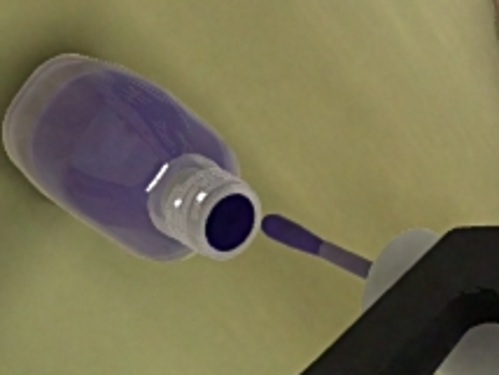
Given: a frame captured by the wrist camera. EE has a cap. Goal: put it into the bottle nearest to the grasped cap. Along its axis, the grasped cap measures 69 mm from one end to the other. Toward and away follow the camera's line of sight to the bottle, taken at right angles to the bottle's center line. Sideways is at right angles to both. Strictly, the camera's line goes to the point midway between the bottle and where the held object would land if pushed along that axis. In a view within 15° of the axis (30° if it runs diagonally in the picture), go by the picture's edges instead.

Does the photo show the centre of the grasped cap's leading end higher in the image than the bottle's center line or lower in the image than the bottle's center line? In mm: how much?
2.8 mm higher

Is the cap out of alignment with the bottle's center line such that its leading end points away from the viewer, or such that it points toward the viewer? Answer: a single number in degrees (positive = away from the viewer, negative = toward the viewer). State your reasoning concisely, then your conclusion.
If it were straight, the cap would be seen about 42° from end-on
It's seen about 48° from end-on
Its back end leans 48 - 42 = 6° away from the viewer, so its leading end points toward the viewer
=> -6

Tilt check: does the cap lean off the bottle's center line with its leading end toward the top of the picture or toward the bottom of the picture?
down

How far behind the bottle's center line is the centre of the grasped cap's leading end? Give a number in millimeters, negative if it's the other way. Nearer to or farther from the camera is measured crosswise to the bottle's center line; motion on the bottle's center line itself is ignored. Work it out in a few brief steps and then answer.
Leading end at (267,223), bottle at (230,223)
Gap along the axis ≈ 0.3 mm
Pushed straight in, it lands at (266,222)
Its miss has a component of 30.3 px away from the viewer
Scale that way ≈ 4.94 px/mm
Offset = 30.3 / 4.94 = 6.1 mm
=> +6.1
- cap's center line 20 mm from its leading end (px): (362,267)
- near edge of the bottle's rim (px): (210,211)
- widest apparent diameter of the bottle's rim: 60 px
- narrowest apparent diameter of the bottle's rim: 45 px
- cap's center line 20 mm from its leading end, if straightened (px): (349,271)
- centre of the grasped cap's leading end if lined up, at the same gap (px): (231,223)
